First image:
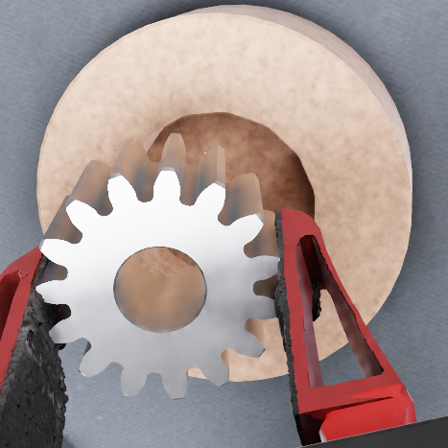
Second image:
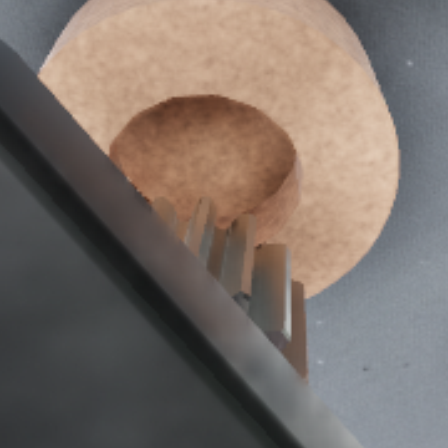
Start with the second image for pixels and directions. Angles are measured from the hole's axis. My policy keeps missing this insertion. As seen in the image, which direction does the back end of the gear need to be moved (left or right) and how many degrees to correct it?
Right, 5 degrees
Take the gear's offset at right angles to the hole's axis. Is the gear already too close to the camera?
No
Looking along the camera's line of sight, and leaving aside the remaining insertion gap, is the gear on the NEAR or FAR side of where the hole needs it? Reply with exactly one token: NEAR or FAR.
FAR
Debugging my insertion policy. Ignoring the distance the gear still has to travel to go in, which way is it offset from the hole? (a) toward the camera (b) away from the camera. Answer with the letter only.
b
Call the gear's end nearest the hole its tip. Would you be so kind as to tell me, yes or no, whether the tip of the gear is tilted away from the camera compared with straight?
Yes
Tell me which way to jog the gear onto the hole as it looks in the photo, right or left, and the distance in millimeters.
Right, 0.6 millimeters
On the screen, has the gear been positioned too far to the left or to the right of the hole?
It has been positioned too far to the left.
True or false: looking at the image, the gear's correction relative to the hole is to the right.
True
